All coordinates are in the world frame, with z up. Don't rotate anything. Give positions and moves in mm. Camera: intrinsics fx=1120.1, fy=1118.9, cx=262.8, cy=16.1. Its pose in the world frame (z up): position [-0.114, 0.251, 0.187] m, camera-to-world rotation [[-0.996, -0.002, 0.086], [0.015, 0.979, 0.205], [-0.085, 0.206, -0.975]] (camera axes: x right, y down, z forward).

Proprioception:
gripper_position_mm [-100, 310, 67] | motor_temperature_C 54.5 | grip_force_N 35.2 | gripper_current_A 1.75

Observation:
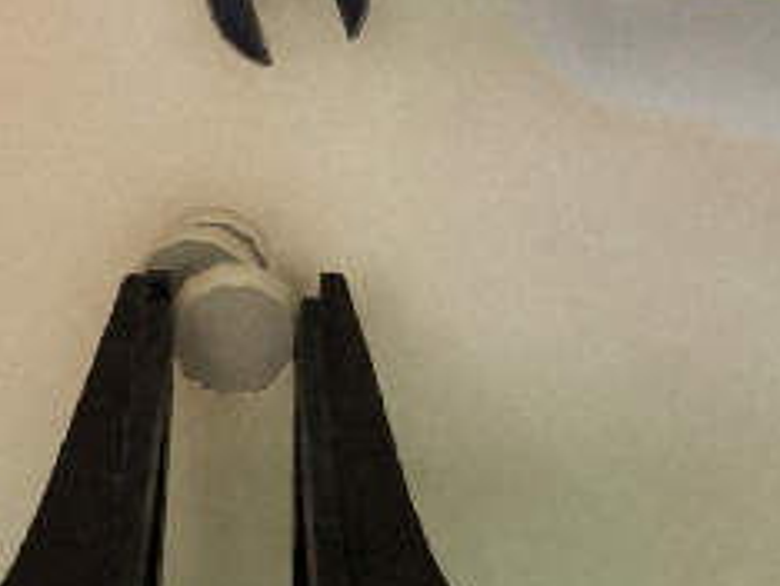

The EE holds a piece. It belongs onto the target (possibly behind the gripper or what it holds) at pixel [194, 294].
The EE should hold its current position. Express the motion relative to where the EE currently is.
[0, 0, 0]
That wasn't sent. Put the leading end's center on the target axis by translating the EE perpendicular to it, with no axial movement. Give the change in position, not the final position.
[5, -2, 0]
